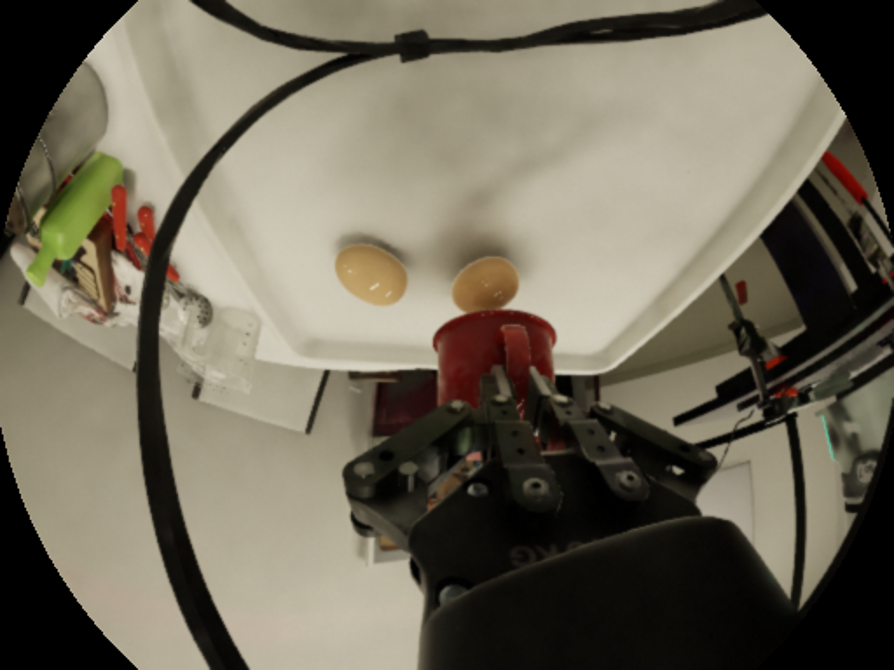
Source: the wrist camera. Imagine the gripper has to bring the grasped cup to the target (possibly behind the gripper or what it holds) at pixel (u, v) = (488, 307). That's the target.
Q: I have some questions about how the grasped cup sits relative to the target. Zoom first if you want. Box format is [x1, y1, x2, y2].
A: [370, 230, 560, 420]
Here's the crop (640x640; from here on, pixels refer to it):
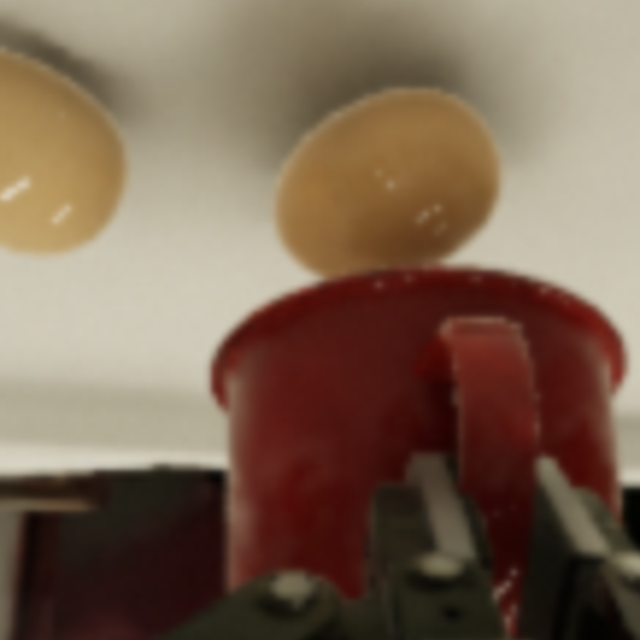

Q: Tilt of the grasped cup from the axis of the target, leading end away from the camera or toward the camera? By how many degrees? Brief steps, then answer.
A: If it were straight, the grasped cup would be seen about 63° from end-on
It's seen about 63° from end-on
Its back end leans 63 - 63 = 0°
=> 0 degrees
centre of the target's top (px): (398, 260)
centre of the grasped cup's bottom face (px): (417, 372)
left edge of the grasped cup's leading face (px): (215, 381)
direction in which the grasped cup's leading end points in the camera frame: [0.02, -0.88, 0.48]
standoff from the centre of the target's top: 28.6 mm
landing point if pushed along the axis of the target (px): (411, 263)
